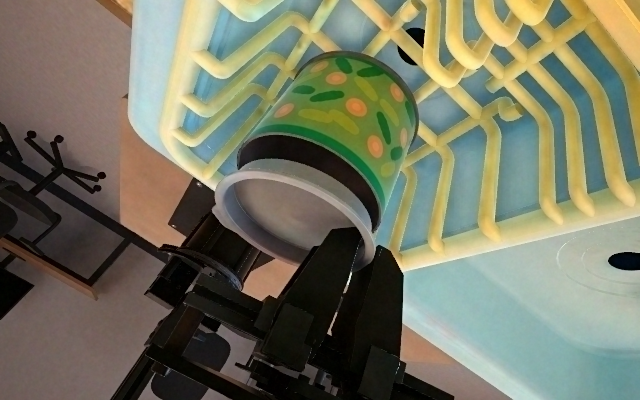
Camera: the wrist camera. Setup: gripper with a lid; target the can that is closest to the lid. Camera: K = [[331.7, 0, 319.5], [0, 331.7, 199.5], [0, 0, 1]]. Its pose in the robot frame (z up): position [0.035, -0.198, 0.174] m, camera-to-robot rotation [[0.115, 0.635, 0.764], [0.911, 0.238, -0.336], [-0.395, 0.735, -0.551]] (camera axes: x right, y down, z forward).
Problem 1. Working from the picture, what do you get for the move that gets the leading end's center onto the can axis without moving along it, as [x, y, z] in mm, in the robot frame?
[-4.1, 0.3, 0.0]

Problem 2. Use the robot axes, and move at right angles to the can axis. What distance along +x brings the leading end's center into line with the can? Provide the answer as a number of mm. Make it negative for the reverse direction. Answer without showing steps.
-4.1

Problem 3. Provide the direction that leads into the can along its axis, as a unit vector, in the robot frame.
[0.00, 0.00, -1.00]

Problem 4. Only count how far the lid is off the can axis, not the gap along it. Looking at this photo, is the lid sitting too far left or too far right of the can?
It's sitting too far right.

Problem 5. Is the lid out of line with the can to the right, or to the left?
right

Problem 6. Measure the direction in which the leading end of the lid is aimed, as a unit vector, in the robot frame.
[-0.02, -0.07, -1.00]

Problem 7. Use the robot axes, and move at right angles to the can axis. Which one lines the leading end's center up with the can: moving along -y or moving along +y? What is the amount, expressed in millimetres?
+y, 0.3 mm

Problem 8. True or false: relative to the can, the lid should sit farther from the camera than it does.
False

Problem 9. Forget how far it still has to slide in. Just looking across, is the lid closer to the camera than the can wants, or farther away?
farther away

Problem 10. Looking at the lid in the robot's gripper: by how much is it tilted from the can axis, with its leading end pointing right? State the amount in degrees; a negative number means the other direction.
-4

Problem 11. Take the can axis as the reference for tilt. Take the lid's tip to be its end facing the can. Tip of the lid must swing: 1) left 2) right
2
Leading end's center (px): (301, 210)
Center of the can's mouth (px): (305, 194)
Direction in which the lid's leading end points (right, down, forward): [0.33, -0.76, 0.56]
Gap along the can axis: 5.3 mm
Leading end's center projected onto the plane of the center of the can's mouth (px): (306, 201)
